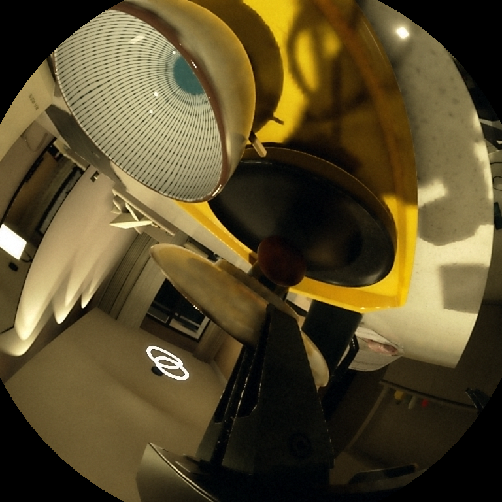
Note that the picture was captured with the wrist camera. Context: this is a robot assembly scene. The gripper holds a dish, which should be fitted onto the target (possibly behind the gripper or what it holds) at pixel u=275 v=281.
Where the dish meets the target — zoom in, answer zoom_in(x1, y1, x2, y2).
zoom_in(170, 220, 310, 360)
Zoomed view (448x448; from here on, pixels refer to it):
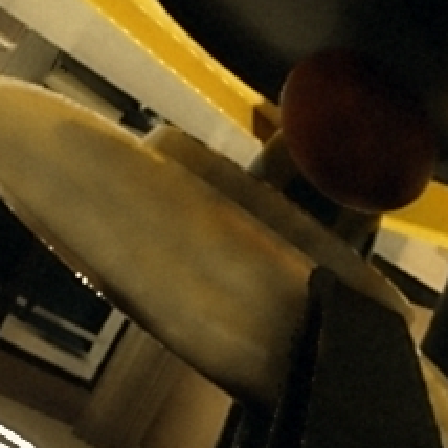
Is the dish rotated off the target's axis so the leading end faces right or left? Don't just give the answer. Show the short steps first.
Leading end at [286, 226]
30 mm back along its center line: [218, 313]
If it were straight, that would be at [233, 323]
The difference has a component of 18.6 px left
At about 3.73 px/mm, that's 18.6 / 3.73 = 5.0 mm
Its tail end leans asin(5.0 / 30) = 10° that way, so its leading end points right
Answer: Right
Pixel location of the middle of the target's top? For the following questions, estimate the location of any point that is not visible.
[337, 195]
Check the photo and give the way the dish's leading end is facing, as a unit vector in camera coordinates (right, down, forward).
[0.61, -0.75, 0.25]
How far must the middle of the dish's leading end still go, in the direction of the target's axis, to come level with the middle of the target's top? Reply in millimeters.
17.2 mm
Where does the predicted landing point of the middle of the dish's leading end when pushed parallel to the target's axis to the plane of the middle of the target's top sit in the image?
[314, 172]
